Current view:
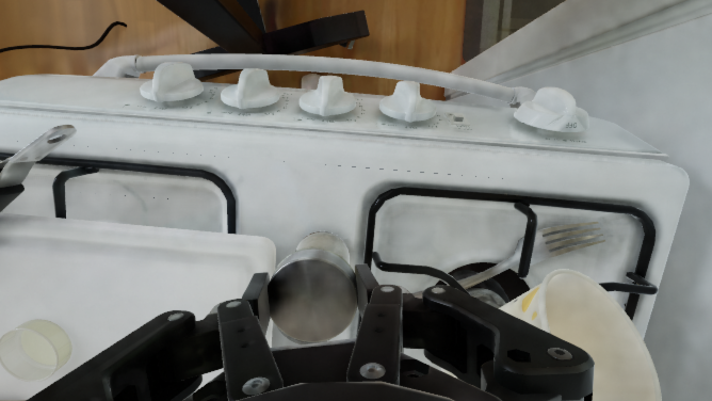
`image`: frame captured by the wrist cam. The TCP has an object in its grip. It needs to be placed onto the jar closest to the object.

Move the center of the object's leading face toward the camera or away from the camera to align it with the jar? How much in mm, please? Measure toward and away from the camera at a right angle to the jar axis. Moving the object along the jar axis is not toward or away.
17.2 mm away
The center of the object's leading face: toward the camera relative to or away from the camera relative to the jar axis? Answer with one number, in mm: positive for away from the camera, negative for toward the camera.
-17.2
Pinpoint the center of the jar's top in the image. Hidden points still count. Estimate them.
(308, 314)
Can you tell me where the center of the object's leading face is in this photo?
(314, 288)
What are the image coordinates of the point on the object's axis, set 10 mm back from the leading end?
(312, 297)
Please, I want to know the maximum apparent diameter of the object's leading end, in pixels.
88
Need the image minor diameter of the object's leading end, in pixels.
81
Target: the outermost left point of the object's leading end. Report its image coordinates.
(271, 278)
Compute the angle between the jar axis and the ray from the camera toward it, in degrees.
31
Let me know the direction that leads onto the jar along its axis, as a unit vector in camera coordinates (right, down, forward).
[0.01, -0.21, 0.98]
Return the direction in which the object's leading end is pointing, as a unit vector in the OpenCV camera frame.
[0.02, -0.20, 0.98]
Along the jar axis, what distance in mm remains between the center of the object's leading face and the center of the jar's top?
3.8 mm
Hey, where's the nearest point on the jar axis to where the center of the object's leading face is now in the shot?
(307, 318)
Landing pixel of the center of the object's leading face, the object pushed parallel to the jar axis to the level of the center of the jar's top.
(315, 285)
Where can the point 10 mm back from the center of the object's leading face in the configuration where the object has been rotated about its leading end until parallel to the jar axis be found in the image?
(312, 298)
